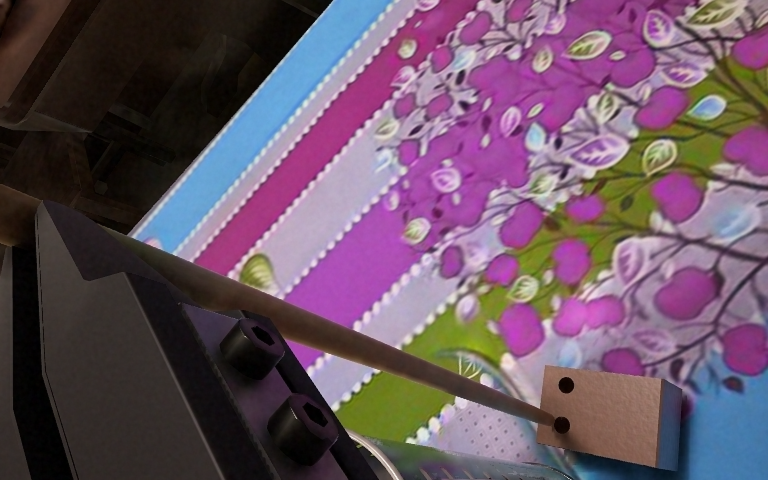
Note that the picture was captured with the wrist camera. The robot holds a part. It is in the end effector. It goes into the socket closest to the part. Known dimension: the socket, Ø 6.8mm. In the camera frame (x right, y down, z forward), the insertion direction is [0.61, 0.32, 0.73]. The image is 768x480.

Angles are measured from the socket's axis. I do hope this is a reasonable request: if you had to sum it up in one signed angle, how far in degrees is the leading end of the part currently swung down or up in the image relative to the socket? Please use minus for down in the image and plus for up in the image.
-2°
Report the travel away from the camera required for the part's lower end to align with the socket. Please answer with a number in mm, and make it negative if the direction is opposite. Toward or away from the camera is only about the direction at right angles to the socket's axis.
-3
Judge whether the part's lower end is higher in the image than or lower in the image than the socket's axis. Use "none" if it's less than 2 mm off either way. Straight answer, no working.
none
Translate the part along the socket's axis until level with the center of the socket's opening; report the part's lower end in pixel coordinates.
[554, 421]
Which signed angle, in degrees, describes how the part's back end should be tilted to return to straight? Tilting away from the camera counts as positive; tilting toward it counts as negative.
+4°
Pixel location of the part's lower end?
[551, 420]
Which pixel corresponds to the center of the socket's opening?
[561, 425]
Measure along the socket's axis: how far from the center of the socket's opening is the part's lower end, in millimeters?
4 mm
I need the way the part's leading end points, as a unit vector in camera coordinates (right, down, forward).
[0.54, 0.35, 0.77]
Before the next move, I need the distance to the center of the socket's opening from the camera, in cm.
26.8 cm
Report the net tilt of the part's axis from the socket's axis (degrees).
5
